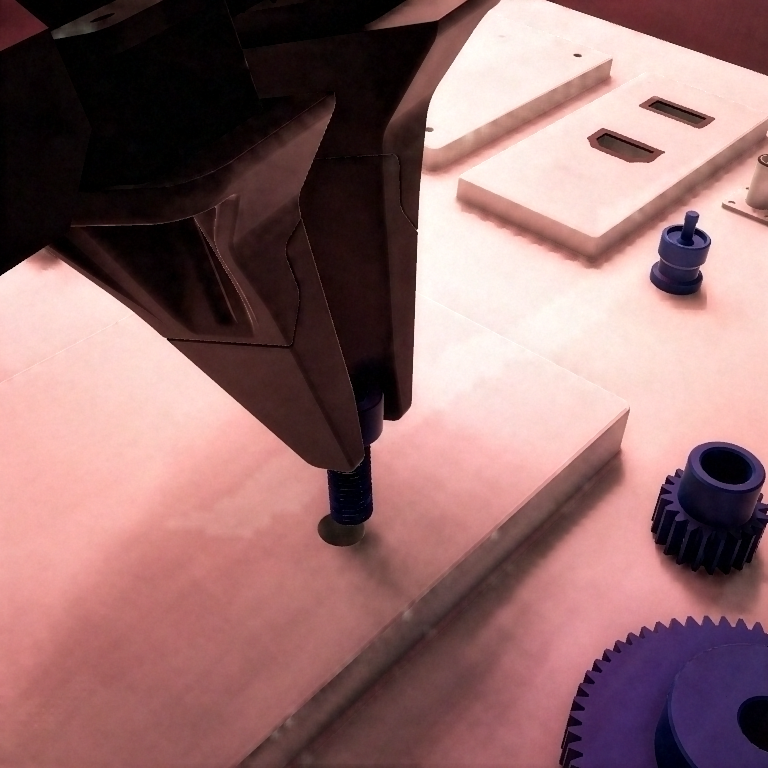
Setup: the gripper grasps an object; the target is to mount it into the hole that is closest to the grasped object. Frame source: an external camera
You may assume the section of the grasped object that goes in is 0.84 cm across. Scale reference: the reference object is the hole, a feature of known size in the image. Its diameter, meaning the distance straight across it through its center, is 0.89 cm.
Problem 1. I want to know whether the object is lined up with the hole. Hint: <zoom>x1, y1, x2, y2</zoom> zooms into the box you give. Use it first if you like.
<zoom>300, 470, 410, 580</zoom>
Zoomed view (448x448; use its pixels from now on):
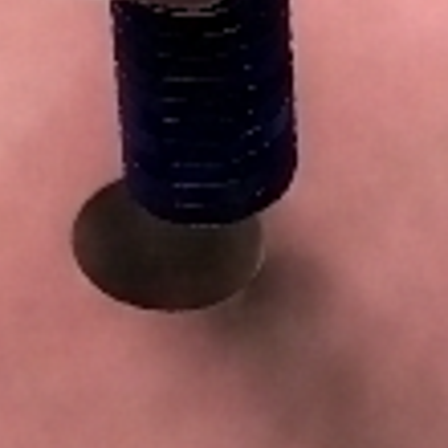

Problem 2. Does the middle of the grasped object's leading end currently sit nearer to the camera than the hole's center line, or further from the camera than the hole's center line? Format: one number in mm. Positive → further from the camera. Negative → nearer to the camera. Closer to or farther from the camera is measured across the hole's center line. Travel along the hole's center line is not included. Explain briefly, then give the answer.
Lower end at (210, 173), hole at (168, 238)
Gap along the axis ≈ 2.9 mm
Pushed straight in, it lands at (207, 216)
Its miss has a component of 24.3 px further from the camera
Scale that way ≈ 15.18 px/mm
Offset = 24.3 / 15.18 = 1.6 mm
Final answer: +1.6

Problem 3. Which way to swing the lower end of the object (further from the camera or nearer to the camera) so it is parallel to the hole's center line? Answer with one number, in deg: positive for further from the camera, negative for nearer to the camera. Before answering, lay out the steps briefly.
If it were straight, the object would be seen about 45° from end-on
It's seen about 48° from end-on
Its tail end leans 48 - 45 = 3° further from the camera, so its lower end points nearer to the camera
Final answer: +3

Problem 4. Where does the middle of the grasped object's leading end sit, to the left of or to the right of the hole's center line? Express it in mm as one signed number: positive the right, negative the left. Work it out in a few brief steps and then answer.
Lower end at (210, 173), hole at (168, 238)
Gap along the axis ≈ 2.9 mm
Pushed straight in, it lands at (207, 216)
Its miss has a component of 38.2 px to the right
Scale that way ≈ 20.96 px/mm
Offset = 38.2 / 20.96 = 1.8 mm
Final answer: +1.8

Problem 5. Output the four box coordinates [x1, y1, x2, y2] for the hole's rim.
[73, 171, 261, 308]

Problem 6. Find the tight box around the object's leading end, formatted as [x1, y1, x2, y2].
[123, 116, 297, 232]

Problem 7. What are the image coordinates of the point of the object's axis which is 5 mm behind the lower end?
(208, 94)

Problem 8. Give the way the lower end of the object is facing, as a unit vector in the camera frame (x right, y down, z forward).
[0.00, 0.81, 0.58]
